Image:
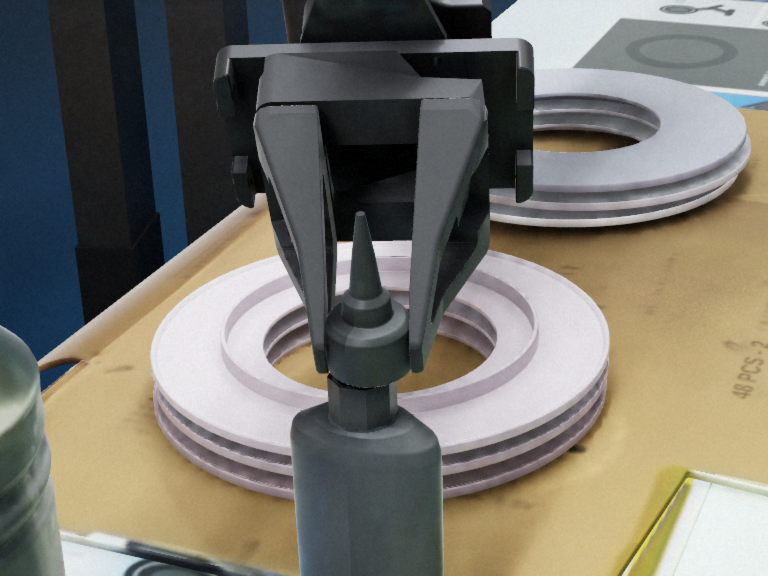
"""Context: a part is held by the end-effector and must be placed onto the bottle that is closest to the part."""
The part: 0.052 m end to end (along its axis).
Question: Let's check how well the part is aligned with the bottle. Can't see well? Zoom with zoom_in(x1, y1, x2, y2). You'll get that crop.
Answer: zoom_in(230, 120, 560, 450)
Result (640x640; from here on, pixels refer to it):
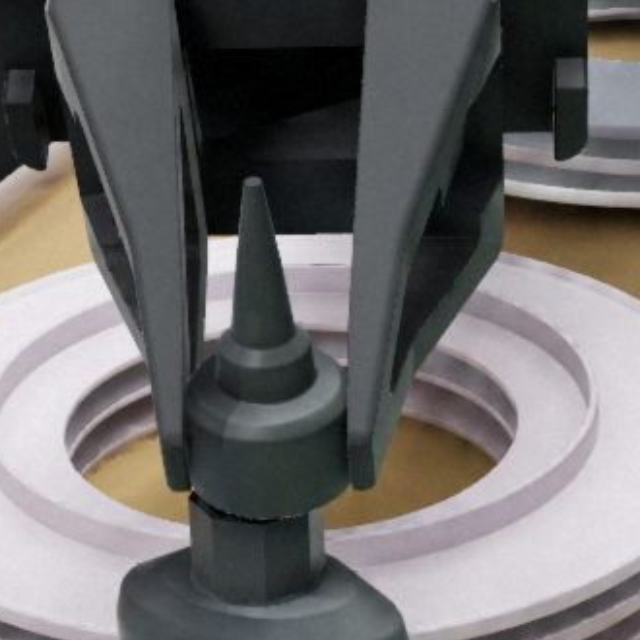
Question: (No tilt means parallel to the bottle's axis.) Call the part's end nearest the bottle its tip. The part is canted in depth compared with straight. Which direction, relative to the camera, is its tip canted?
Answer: Away from the camera
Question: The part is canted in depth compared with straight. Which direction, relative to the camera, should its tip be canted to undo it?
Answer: Toward the camera
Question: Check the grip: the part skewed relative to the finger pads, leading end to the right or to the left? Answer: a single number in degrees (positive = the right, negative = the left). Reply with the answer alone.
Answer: 0
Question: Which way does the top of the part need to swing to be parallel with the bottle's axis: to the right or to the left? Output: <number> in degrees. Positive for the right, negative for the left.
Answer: 1
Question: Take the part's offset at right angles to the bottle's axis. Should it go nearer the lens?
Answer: No
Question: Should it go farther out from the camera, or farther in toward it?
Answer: Farther out from the camera, 2.1 mm.
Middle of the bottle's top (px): (255, 492)
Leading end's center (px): (272, 469)
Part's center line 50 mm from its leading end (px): (253, 193)
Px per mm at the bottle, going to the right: 6.4
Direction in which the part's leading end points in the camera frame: [0.05, 0.83, 0.55]
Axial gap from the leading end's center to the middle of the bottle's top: 5.0 mm
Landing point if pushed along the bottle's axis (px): (273, 497)
